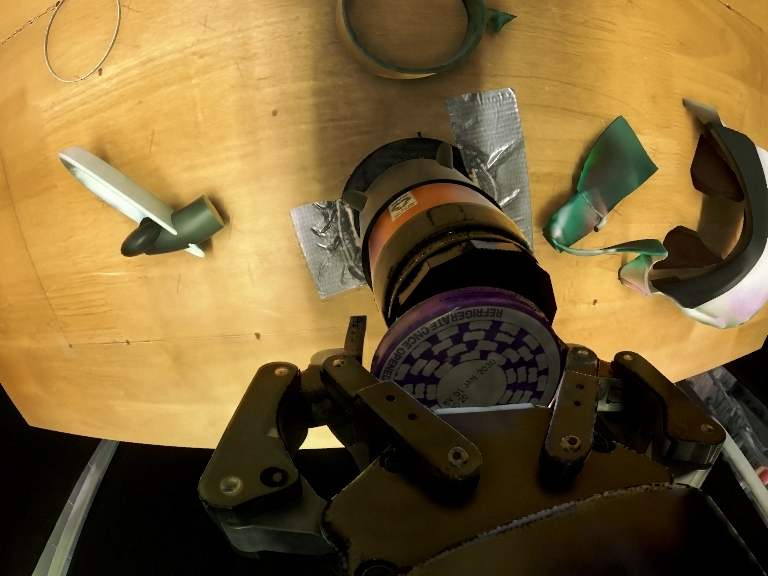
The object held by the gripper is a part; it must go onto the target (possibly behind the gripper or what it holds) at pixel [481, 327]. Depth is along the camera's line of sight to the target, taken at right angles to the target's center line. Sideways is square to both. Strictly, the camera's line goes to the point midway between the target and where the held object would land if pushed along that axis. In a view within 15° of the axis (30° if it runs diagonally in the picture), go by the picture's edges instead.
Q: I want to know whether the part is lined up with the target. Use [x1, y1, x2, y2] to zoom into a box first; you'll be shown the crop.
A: [260, 180, 630, 550]
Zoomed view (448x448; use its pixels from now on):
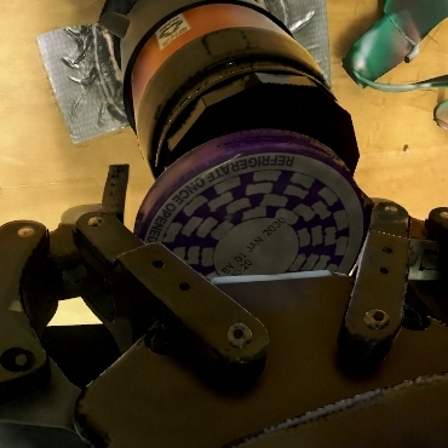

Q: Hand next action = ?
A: Tilt the part's rear end 6° away from the viewer, pivoting on its leading end. Move the part 11.2 mm to the right and 9.6 mm toward the viewer. Then guide it straight on.

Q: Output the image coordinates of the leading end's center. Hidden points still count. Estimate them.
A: [250, 236]

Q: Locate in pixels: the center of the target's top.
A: [267, 178]

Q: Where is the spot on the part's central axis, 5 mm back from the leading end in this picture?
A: [254, 246]

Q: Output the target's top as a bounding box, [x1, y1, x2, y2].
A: [166, 82, 359, 252]

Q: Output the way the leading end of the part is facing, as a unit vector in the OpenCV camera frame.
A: [-0.02, -0.39, 0.92]

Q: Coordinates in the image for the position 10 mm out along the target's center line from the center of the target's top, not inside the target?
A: [278, 198]

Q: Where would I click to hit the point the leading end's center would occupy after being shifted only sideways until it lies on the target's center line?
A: [277, 196]

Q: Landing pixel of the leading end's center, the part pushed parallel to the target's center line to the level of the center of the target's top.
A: [243, 216]
